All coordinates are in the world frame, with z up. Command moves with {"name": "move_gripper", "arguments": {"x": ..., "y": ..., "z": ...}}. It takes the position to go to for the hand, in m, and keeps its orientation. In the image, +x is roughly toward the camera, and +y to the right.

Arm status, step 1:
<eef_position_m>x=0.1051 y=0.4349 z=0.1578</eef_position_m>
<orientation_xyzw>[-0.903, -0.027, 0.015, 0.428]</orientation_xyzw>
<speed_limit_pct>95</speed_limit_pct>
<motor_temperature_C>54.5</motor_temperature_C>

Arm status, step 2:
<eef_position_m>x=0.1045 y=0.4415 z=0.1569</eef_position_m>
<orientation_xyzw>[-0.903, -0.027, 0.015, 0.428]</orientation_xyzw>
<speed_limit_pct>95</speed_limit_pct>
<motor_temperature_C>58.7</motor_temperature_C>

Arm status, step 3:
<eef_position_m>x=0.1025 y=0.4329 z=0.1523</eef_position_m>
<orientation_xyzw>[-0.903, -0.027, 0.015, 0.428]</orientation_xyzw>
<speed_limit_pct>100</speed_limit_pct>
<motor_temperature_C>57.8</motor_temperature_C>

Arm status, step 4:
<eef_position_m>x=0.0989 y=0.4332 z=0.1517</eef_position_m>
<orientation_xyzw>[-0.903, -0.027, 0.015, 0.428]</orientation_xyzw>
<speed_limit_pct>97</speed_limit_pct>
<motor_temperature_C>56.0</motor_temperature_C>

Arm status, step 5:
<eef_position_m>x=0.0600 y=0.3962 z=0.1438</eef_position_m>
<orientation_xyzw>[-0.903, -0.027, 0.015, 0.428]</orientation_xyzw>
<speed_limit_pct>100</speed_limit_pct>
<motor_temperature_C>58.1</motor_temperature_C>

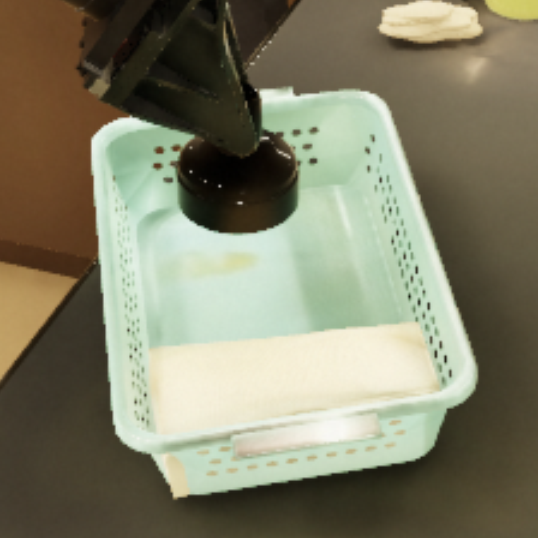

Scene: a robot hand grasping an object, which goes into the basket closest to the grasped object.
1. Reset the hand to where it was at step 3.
{"name": "move_gripper", "arguments": {"x": 0.1025, "y": 0.4329, "z": 0.1523}}

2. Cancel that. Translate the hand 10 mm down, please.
{"name": "move_gripper", "arguments": {"x": 0.0600, "y": 0.3962, "z": 0.1338}}
